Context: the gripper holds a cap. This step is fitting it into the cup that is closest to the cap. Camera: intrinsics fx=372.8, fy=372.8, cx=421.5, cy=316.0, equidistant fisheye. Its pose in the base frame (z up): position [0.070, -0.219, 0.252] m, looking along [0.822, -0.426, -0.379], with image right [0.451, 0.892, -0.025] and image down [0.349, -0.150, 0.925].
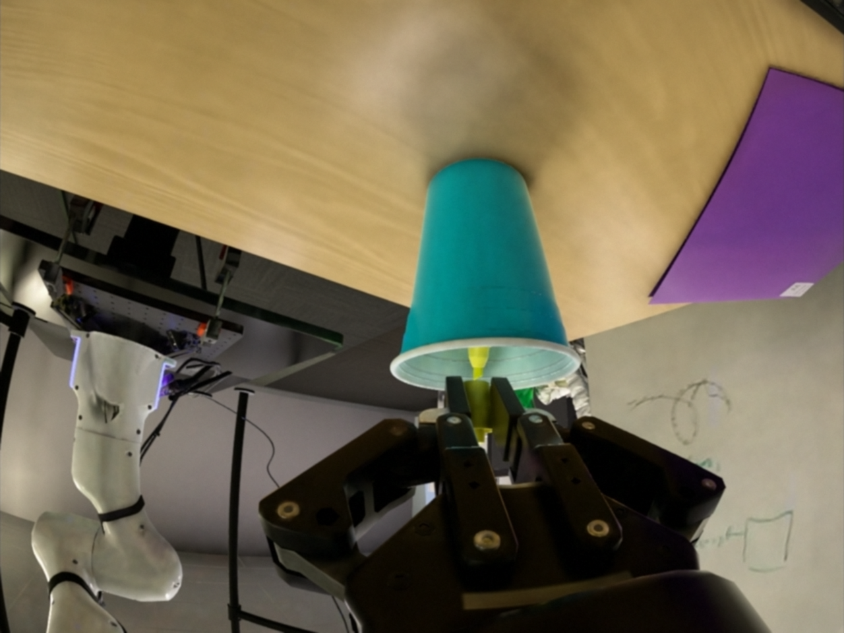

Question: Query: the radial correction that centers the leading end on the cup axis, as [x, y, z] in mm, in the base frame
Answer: [12.9, 2.1, 0.0]
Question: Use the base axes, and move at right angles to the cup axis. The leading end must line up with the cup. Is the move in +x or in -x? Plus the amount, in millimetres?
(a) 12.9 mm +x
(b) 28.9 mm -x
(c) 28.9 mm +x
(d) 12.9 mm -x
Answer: a
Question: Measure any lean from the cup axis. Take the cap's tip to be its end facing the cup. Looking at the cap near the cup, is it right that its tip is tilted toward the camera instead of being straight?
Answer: No
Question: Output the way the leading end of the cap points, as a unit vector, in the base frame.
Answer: [0.05, -0.03, -1.00]
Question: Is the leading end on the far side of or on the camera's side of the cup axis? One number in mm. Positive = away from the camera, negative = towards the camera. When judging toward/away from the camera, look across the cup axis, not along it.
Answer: -11.7
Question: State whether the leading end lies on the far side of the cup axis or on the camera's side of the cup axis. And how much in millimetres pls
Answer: 11.7 mm to the camera's side
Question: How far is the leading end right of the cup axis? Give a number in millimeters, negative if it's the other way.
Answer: -6.0
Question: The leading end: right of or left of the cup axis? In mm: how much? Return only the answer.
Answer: 6.0 mm left
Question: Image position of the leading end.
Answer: (473, 384)
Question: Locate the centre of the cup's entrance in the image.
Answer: (486, 374)
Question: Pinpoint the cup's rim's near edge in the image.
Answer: (487, 346)
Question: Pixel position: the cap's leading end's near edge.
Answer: (473, 380)
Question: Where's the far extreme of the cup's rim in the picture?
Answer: (485, 391)
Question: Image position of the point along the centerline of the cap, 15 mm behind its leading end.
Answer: (474, 415)
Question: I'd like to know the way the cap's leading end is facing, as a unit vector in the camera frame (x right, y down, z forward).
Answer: [0.02, -0.90, 0.43]
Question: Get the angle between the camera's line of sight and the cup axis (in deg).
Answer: 77
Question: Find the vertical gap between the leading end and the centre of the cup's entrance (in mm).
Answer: 7.4
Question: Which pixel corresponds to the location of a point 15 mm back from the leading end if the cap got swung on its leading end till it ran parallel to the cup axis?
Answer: (474, 415)
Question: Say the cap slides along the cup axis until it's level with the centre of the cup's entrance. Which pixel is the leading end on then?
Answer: (473, 369)
